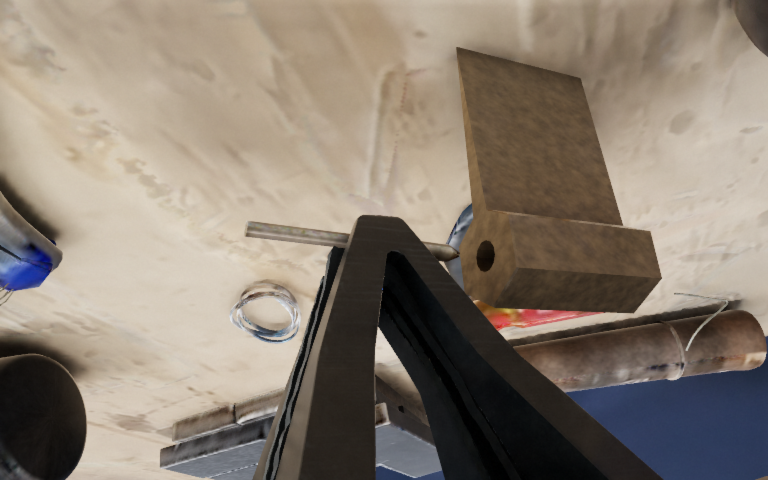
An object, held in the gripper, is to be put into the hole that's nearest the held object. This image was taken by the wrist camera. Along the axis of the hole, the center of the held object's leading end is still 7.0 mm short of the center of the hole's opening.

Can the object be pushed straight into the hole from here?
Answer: Yes. It's lined up and straight, so slide it straight in.
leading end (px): (458, 254)
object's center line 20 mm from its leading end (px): (379, 244)
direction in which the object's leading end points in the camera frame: [0.91, 0.12, 0.40]
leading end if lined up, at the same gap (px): (459, 253)
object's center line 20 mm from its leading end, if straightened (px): (379, 248)
